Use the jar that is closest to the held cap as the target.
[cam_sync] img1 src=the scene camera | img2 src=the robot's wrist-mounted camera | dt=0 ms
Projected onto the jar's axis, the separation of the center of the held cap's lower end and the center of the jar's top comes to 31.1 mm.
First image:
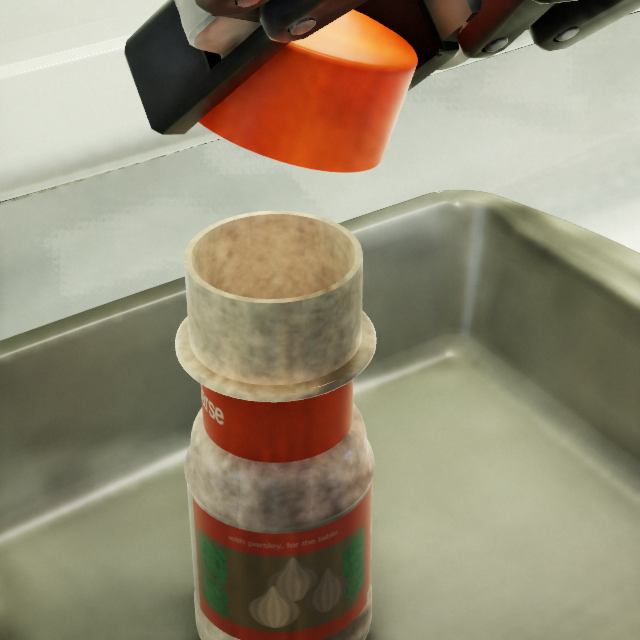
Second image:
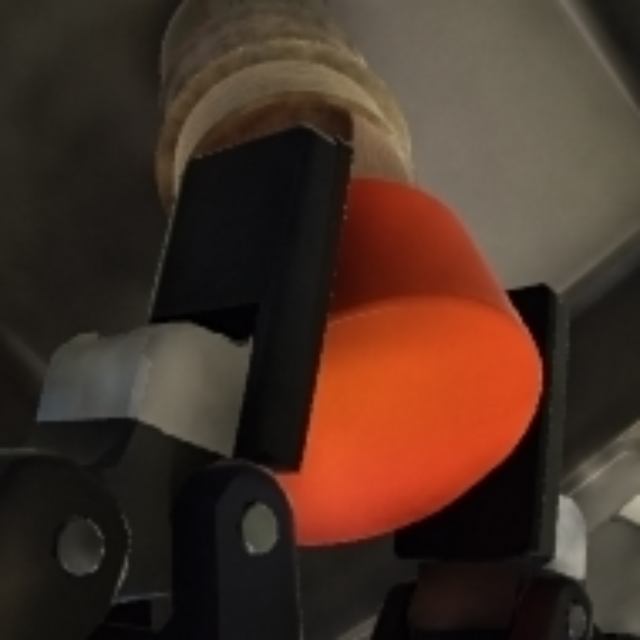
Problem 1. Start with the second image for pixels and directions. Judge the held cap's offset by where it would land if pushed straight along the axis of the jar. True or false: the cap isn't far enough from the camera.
False
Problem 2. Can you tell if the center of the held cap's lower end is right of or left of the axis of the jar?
left
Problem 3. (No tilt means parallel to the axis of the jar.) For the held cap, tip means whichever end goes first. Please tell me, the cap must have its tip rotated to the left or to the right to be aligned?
To the right.
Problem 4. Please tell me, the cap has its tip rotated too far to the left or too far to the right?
Too far to the left.
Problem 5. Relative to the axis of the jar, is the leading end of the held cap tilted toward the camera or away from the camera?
toward
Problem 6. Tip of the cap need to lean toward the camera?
No
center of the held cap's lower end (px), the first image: (281, 124)
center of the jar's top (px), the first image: (273, 253)
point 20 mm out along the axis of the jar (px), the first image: (271, 171)
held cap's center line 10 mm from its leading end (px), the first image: (296, 79)
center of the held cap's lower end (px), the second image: (320, 310)
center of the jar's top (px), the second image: (298, 210)
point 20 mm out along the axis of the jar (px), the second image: (312, 260)
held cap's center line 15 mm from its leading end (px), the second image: (354, 392)
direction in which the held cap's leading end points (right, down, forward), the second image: [-0.31, -0.48, 0.82]
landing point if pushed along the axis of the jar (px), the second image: (297, 224)
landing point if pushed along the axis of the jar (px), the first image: (284, 254)
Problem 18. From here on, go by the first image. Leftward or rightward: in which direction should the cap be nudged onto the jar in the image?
Leftward
